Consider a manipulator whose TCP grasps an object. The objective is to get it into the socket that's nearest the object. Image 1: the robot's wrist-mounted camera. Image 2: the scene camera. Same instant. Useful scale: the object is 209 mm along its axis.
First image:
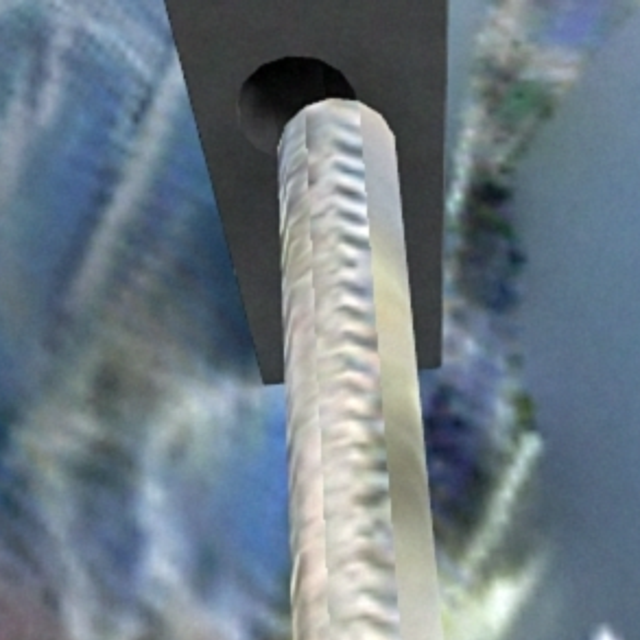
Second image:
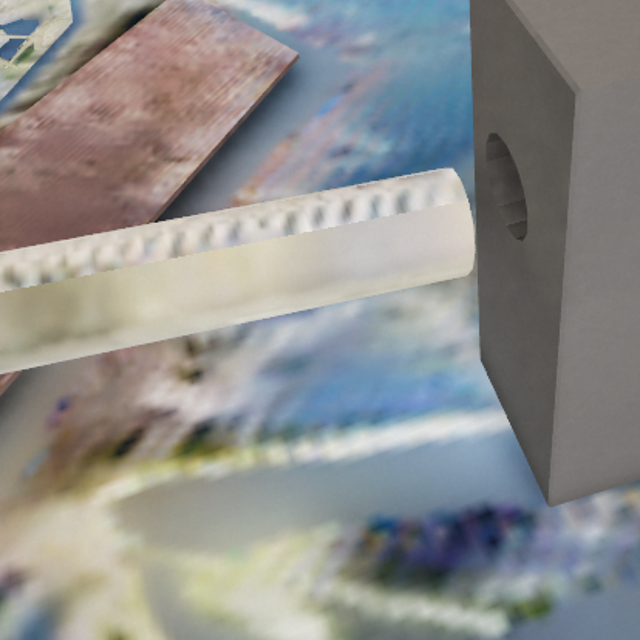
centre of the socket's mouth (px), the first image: [296, 110]
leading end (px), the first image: [336, 153]
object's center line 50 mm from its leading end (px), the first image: [352, 414]
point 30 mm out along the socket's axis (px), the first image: [303, 267]
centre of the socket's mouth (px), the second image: [506, 186]
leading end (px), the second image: [457, 221]
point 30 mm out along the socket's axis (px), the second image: [338, 233]
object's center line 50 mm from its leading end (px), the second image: [155, 281]
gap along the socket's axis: 10.8 mm
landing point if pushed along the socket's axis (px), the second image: [519, 203]
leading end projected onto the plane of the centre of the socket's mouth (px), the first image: [333, 97]
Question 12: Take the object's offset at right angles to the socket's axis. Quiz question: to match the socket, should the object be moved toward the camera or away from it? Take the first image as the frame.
Away from it
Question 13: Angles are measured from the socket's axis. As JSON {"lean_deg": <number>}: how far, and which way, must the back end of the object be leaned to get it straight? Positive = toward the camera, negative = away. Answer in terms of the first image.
{"lean_deg": -6}
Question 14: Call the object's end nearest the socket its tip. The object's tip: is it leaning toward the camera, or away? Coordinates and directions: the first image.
away
